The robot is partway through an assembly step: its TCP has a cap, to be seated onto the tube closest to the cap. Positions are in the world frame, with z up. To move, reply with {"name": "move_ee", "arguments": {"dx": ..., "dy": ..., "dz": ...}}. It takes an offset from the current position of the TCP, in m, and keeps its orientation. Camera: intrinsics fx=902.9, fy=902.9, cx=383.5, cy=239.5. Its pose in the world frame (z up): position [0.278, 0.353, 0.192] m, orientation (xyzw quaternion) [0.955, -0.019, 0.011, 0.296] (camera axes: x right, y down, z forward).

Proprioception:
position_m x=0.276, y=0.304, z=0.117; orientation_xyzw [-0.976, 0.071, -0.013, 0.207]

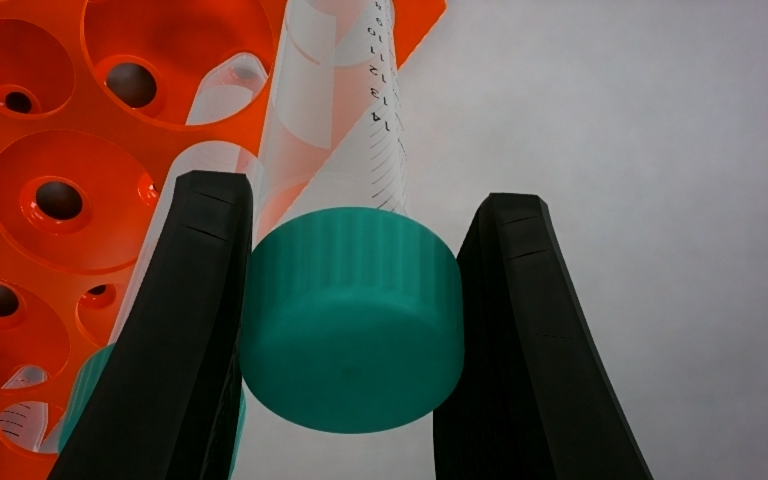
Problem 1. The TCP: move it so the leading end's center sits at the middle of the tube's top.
{"name": "move_ee", "arguments": {"dx": -0.002, "dy": 0.003, "dz": -0.003}}
